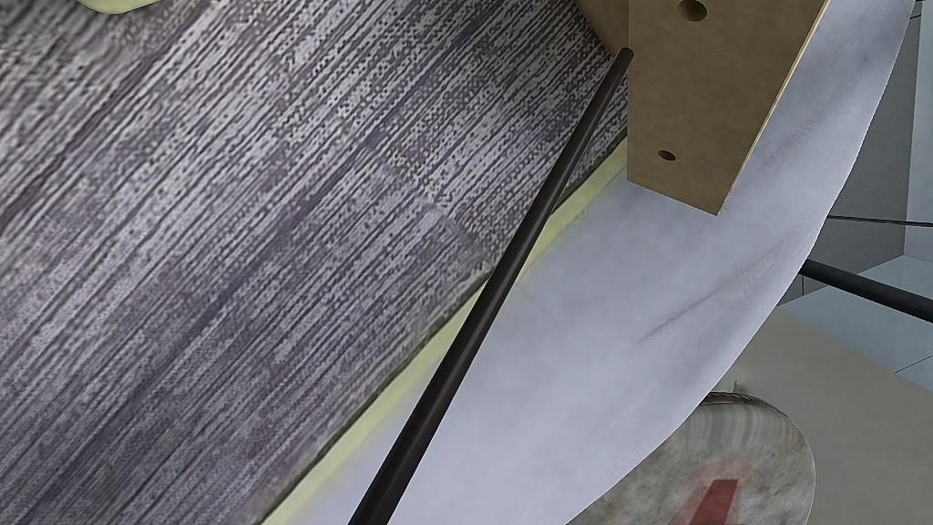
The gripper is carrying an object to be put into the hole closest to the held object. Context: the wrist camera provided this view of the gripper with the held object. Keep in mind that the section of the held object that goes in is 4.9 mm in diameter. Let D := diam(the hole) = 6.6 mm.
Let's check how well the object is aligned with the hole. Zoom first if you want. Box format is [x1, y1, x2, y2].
[560, 0, 770, 210]
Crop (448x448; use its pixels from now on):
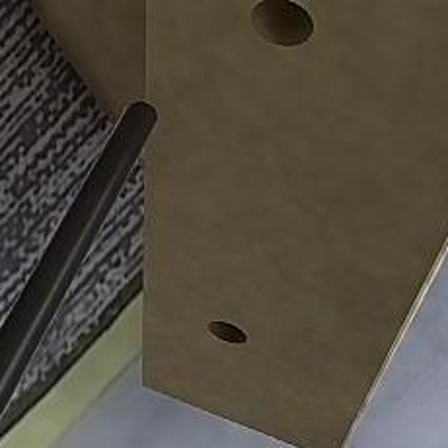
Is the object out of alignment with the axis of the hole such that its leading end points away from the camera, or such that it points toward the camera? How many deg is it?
0°
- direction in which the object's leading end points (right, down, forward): [0.49, -0.87, 0.08]
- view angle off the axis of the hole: 52°
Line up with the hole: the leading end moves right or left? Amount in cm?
right, 0.82 cm
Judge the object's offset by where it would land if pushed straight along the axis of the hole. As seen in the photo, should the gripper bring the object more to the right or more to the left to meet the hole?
It should bring it more to the right.
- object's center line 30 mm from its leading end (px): (15, 344)
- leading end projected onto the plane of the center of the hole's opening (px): (195, 20)
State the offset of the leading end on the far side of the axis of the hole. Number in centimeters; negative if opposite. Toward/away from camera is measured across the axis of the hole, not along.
0.51
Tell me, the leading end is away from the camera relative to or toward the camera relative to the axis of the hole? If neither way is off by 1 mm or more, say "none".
away
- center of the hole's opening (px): (281, 22)
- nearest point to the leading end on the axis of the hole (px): (229, 116)
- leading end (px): (144, 109)
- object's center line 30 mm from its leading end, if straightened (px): (13, 342)
